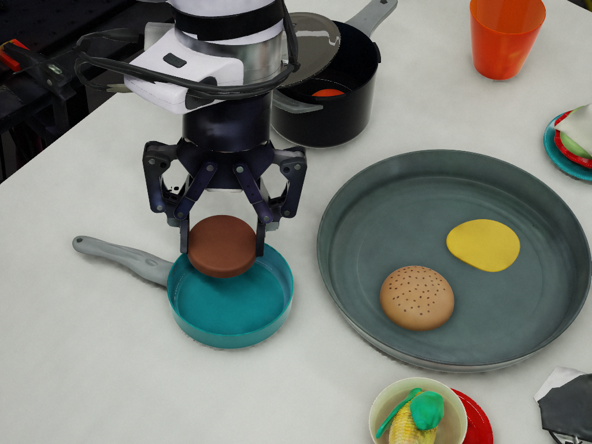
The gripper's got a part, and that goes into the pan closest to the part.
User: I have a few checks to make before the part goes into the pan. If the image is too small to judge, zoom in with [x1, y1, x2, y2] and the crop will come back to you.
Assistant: [70, 140, 320, 390]
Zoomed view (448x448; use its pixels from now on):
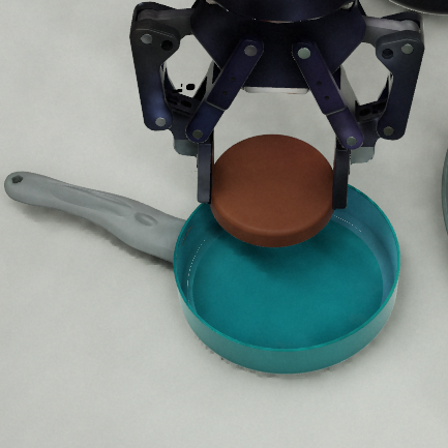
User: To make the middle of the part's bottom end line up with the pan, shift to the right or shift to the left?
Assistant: Right
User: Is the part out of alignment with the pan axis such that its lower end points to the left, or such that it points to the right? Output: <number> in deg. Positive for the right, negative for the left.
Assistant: -1
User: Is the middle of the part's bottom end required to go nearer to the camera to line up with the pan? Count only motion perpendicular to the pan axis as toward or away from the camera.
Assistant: Yes
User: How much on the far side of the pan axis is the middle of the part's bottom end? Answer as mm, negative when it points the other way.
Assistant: 31.9
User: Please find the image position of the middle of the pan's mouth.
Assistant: (287, 257)
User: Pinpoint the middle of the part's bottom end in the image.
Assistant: (273, 198)
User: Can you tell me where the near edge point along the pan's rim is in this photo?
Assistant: (289, 349)
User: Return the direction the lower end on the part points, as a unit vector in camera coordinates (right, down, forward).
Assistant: [-0.05, 0.64, 0.77]
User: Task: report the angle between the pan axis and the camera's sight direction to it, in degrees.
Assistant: 37°
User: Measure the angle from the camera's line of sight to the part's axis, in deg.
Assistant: 38°
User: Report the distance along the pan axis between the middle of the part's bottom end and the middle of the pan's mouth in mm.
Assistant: 8.1 mm
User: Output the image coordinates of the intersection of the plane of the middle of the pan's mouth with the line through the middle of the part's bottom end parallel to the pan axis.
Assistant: (273, 208)
